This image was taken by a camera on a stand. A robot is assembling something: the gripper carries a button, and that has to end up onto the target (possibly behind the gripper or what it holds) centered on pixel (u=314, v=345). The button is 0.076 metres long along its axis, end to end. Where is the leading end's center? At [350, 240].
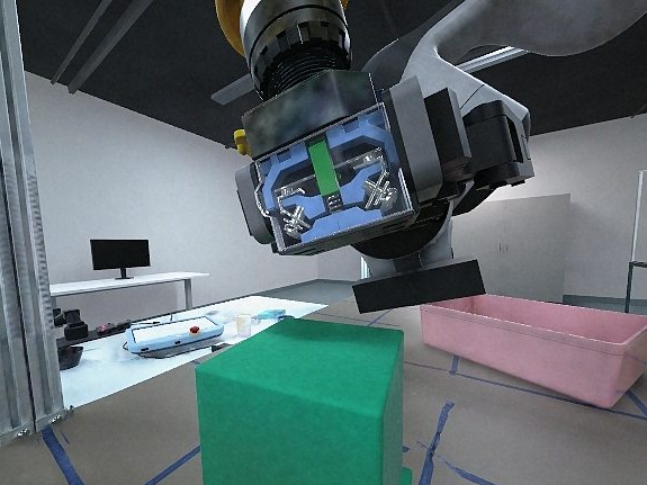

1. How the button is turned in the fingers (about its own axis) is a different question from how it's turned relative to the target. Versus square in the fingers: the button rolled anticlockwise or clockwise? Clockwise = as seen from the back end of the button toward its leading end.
Anticlockwise

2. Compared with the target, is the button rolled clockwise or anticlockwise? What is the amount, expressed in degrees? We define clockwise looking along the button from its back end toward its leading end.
Anticlockwise, 6.7°

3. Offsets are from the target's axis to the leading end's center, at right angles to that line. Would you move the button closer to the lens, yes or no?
No

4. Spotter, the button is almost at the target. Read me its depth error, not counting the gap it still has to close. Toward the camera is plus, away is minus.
+3.0 mm

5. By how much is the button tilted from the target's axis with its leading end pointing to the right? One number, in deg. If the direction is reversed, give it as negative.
13.9

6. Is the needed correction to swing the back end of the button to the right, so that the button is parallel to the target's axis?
Yes

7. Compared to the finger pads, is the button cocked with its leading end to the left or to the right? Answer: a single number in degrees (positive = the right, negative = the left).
0.8

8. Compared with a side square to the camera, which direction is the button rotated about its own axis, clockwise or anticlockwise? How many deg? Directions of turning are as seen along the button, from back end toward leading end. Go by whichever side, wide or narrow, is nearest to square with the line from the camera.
Clockwise, 7.7°

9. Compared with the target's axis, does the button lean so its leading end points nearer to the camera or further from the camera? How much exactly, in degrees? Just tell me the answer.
Nearer, 6.5°

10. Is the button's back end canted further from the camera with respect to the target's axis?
Yes
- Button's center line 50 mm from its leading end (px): [304, 70]
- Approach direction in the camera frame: [0.02, 1.00, 0.09]
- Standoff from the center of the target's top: 31.2 mm
